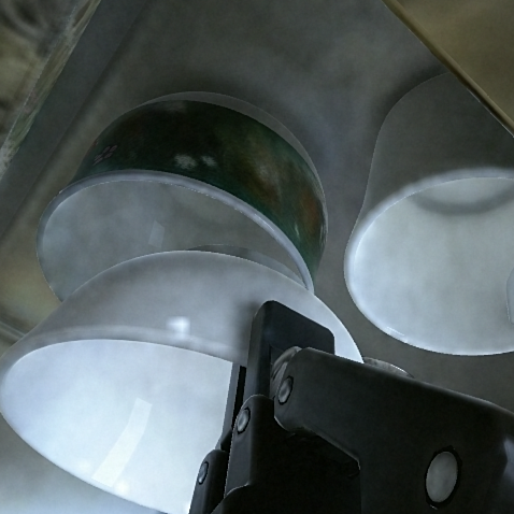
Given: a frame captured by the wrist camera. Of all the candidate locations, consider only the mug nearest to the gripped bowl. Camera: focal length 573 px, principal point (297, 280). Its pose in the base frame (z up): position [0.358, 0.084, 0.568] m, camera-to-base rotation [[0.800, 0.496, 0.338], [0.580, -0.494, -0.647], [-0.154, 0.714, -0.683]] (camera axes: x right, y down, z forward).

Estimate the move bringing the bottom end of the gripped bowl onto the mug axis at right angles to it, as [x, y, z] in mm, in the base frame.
[-18.9, -25.2, 0.0]

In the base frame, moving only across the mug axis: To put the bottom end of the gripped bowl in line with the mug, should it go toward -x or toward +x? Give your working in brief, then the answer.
Move to the right ≈ -25.2 mm, along [0.96, 0.28, 0.00]
Move further from the camera ≈ 18.9 mm, along [0.28, -0.96, 0.00]
x: -25.2 × 0.96 + 18.9 × 0.28 = -18.9 mm
Final answer: -x

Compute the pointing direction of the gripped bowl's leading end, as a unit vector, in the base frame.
[0.00, 0.03, -1.00]

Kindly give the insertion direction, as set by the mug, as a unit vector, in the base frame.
[0.00, 0.00, -1.00]

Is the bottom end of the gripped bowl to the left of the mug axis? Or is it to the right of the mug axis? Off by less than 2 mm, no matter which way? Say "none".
Right

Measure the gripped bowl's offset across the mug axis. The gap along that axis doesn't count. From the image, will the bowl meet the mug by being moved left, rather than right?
Yes

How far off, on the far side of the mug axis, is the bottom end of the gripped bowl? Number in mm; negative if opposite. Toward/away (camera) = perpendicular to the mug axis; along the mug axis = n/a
-18.9

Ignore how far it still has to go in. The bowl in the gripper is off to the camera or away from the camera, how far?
To the camera, 18.9 mm.

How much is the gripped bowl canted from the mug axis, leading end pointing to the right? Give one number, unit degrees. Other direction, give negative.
0

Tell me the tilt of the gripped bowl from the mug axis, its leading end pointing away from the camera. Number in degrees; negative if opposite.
-2

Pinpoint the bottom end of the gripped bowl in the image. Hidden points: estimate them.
(237, 300)

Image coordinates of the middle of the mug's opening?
(174, 291)

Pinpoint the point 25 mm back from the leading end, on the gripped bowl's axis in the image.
(220, 352)

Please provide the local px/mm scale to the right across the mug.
2.4

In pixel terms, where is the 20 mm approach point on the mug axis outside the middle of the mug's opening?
(159, 327)

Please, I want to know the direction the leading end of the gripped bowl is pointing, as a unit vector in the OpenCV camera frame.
[0.17, -0.73, 0.66]

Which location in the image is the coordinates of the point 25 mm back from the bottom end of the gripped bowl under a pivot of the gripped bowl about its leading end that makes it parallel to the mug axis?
(221, 351)

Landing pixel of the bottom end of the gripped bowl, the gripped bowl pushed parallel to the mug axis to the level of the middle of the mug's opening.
(242, 284)
